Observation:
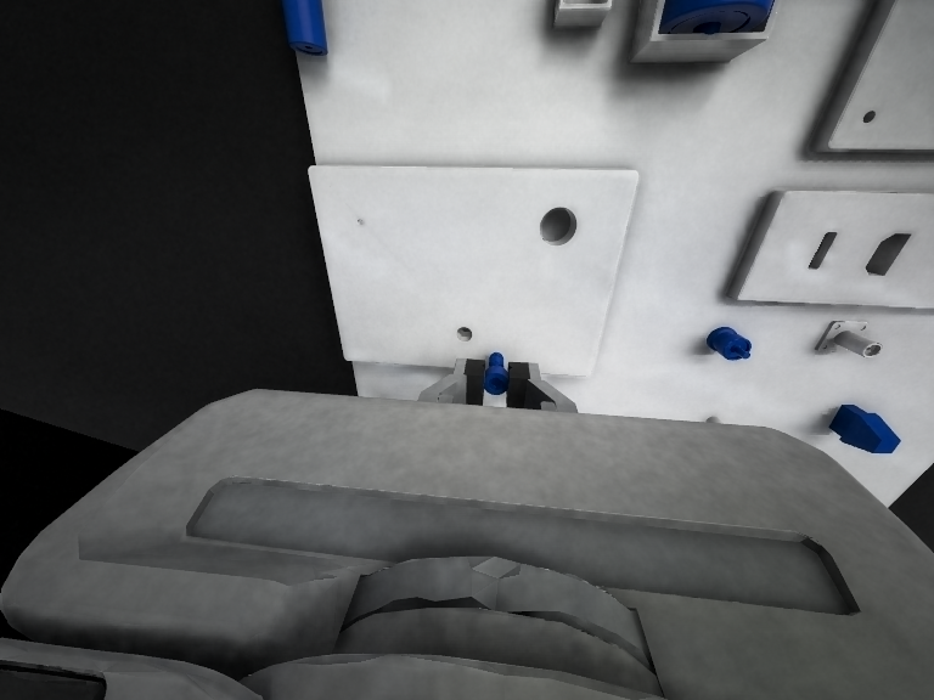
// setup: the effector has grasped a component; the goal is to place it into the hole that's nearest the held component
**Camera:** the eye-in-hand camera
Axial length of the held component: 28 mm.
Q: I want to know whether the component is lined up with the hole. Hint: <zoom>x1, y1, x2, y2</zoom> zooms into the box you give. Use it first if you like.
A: <zoom>430, 280, 570, 420</zoom>
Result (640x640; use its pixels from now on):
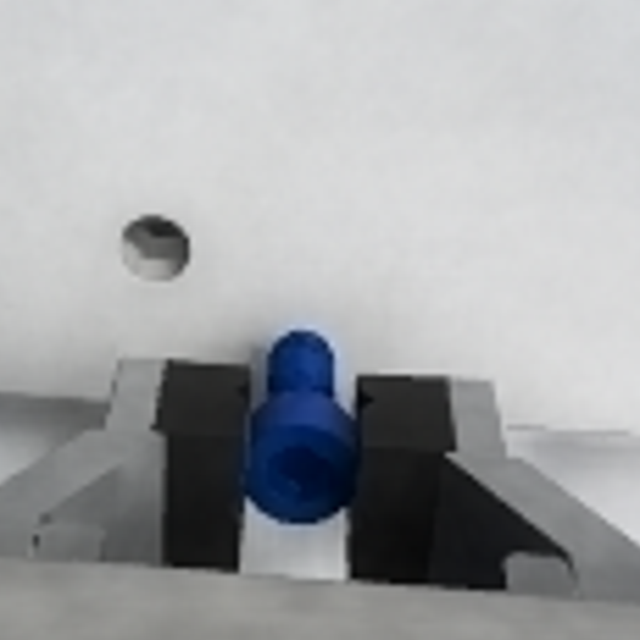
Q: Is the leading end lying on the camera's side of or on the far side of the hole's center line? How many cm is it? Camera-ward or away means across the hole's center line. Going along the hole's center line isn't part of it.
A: 0.93 cm to the far side
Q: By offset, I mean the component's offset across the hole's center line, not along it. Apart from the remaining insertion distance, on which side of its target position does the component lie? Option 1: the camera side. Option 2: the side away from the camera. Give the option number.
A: 2
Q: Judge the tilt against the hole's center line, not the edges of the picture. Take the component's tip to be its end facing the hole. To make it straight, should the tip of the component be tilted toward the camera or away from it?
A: The tip should be tilted 3° toward the camera.
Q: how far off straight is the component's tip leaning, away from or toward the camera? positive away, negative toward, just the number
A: +3°
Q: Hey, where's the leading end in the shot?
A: (302, 359)
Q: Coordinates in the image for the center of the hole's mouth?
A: (153, 250)
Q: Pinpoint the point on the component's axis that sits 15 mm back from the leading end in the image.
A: (300, 416)
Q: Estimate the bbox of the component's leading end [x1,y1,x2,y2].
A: [269, 329, 335, 388]
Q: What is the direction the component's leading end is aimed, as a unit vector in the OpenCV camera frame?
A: [0.10, -0.41, 0.91]
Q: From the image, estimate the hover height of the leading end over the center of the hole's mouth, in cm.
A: 0.60
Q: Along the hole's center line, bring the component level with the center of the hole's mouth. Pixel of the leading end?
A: (302, 336)
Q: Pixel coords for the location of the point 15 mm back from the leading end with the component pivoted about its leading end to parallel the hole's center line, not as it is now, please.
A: (299, 423)
